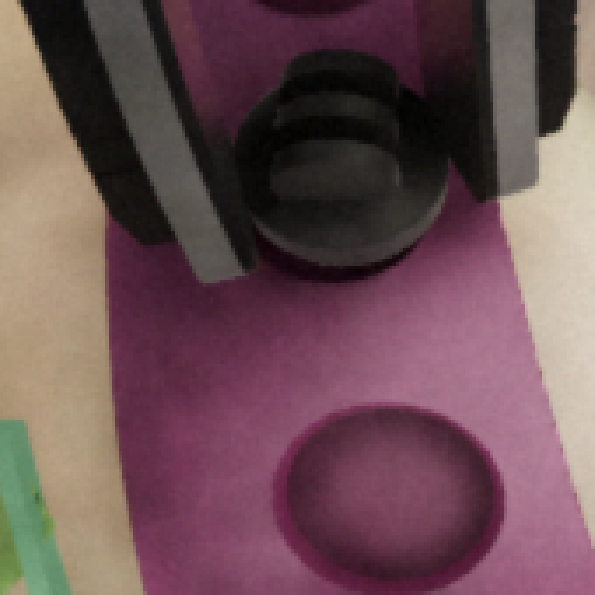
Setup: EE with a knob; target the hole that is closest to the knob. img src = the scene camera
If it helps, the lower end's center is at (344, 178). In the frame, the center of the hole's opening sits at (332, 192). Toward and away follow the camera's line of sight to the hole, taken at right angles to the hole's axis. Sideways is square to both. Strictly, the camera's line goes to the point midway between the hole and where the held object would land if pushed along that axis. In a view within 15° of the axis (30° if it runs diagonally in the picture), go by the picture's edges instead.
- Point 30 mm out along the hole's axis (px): (311, 98)
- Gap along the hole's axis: 6.4 mm
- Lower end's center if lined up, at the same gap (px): (329, 176)
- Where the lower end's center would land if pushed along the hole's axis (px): (347, 194)
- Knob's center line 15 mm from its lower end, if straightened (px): (336, 134)
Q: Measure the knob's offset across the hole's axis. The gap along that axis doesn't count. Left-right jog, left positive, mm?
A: 2.0 mm
